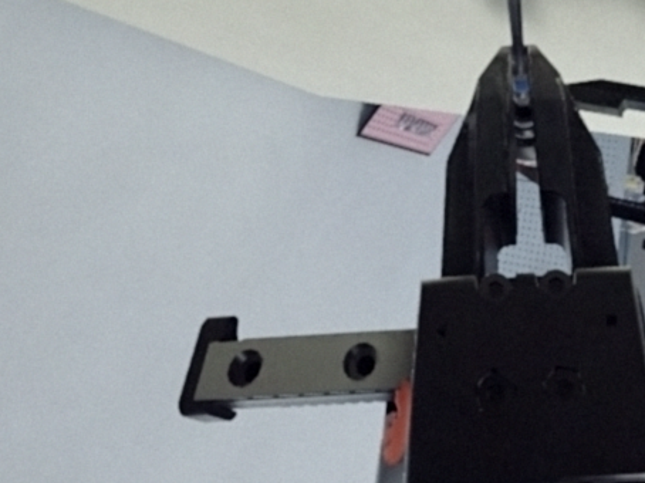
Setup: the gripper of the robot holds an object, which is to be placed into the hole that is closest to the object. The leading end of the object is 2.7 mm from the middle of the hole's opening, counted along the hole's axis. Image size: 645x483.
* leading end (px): (522, 96)
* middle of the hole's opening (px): (523, 109)
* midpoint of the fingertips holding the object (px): (518, 49)
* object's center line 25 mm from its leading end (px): (519, 67)
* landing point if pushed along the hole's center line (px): (522, 97)
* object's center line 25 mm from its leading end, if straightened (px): (520, 85)

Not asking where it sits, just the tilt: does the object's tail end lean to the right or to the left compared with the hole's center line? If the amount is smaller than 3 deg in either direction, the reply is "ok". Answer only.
ok

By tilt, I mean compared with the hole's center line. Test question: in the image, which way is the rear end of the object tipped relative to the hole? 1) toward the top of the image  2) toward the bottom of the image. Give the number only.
1

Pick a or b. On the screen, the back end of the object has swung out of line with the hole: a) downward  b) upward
b

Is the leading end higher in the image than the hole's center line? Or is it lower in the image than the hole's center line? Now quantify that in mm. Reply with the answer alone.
higher, 4 mm

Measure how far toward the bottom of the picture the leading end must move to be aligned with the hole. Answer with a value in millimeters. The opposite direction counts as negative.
4

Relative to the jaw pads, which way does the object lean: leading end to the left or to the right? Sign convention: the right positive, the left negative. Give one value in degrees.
-1
